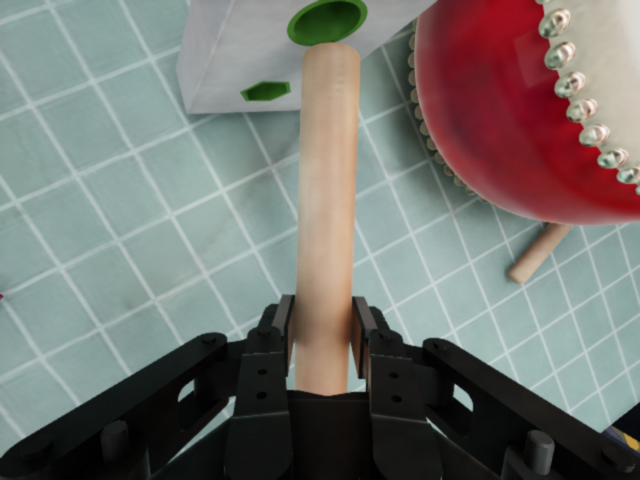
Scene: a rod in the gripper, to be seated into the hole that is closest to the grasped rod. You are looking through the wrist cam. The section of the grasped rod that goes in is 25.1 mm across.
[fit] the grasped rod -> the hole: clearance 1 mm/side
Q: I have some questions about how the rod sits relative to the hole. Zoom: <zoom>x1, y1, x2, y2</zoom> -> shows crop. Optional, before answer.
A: <zoom>160, 0, 520, 360</zoom>
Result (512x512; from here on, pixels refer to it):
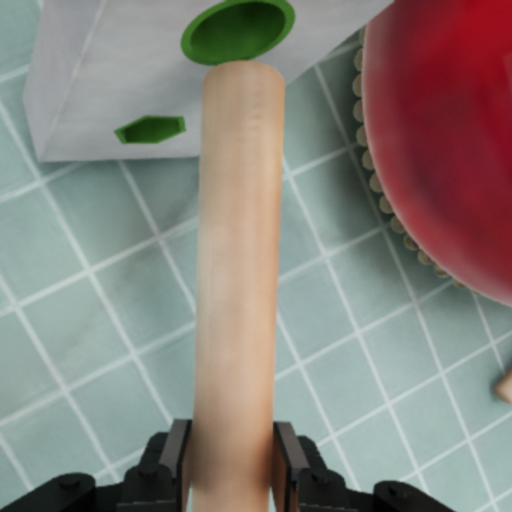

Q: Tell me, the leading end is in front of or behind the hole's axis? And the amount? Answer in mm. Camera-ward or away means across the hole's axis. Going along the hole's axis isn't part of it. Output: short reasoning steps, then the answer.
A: Leading end at [243, 75], hole at [237, 34]
Gap along the axis ≈ 7.6 mm
Pushed straight in, it lands at [238, 48]
Its miss has a component of 13.5 px away from the viewer
Scale that way ≈ 1.84 px/mm
Offset = 13.5 / 1.84 = 7.3 mm
So: 7.3 mm behind

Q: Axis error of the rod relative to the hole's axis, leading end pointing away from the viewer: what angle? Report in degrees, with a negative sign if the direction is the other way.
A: -1

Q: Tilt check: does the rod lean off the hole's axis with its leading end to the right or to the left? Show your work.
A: Leading end at [243, 75]
50 mm back along its center line: [238, 246]
If it were straight, that would be at [274, 242]
The difference has a component of 36.7 px to the left
At about 3.17 px/mm, that's 36.7 / 3.17 = 11.6 mm
Its tail end leans asin(11.6 / 50) = 13° that way, so its leading end points to the right
So: right

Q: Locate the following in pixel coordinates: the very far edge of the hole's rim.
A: [241, 58]

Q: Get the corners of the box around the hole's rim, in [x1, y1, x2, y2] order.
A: [189, 1, 285, 61]

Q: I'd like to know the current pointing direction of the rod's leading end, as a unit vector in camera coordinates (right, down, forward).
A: [0.03, -0.98, -0.18]

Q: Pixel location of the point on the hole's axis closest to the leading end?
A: [242, 63]
